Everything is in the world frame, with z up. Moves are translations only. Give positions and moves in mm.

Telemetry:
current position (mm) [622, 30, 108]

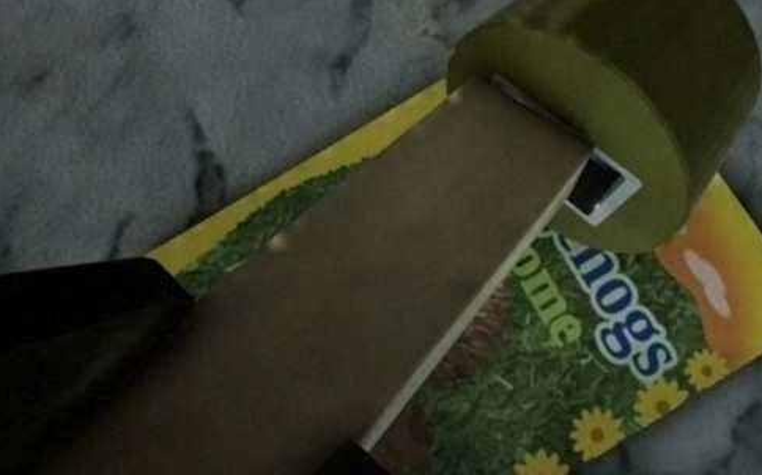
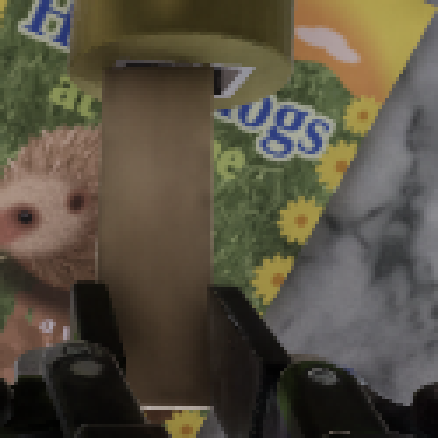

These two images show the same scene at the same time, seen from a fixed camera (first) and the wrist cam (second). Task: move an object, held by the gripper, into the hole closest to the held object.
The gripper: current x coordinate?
622 mm
